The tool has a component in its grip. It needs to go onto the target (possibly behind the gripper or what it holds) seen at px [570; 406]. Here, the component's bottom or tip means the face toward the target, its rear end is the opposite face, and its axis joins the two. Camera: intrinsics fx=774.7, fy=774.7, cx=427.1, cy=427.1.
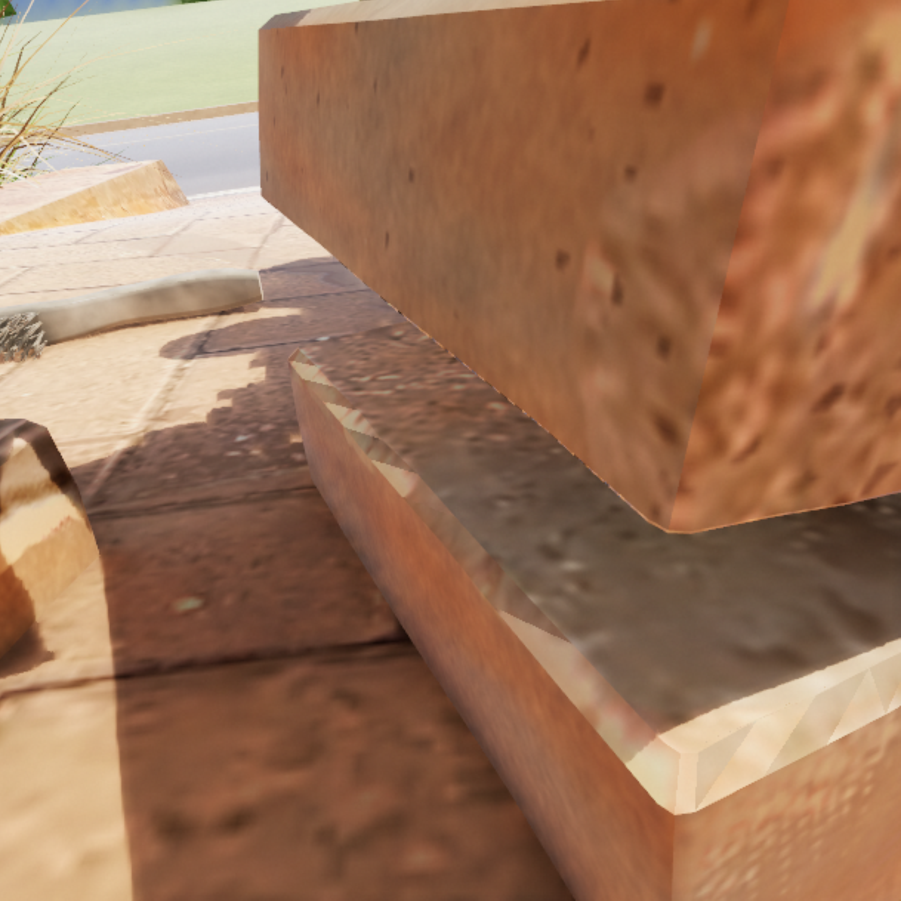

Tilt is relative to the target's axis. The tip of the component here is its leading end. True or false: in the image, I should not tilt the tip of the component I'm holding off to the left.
True
